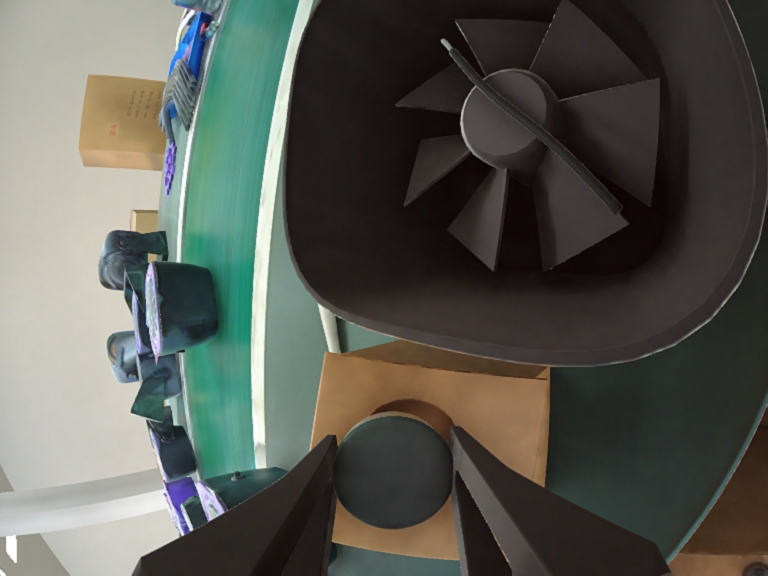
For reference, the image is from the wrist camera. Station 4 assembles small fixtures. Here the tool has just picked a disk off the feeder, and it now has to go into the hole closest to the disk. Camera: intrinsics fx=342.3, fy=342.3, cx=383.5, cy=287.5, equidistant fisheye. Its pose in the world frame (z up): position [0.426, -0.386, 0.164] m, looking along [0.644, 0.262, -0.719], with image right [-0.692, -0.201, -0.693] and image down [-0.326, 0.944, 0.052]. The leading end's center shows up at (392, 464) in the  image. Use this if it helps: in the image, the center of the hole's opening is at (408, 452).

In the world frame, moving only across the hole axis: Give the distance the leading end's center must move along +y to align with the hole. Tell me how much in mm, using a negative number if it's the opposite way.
-3.7
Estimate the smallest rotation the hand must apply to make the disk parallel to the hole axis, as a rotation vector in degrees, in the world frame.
[-2, 4, 2]
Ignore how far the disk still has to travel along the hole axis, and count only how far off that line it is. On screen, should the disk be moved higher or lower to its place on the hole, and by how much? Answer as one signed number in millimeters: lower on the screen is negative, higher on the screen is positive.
+2.9 mm
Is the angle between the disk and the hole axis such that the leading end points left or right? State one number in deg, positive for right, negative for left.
-5
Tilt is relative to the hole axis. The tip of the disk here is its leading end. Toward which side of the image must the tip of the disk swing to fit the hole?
Right
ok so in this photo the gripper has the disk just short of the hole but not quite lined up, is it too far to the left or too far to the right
too far to the left
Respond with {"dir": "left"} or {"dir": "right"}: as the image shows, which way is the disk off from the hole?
{"dir": "left"}
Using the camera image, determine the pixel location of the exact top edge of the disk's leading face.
(392, 411)
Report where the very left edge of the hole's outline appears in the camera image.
(353, 450)
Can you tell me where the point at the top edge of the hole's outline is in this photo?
(408, 399)
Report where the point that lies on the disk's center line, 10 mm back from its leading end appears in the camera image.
(393, 471)
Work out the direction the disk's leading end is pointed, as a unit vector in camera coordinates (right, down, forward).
[0.01, 0.25, 0.97]
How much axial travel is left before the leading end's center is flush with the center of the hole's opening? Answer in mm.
Unclear from nearly end-on: roughly 5 to 19 mm. A side view would help.
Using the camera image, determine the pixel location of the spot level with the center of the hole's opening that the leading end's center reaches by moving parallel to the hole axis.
(394, 459)
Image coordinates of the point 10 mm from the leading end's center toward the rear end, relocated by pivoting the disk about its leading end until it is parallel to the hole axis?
(390, 471)
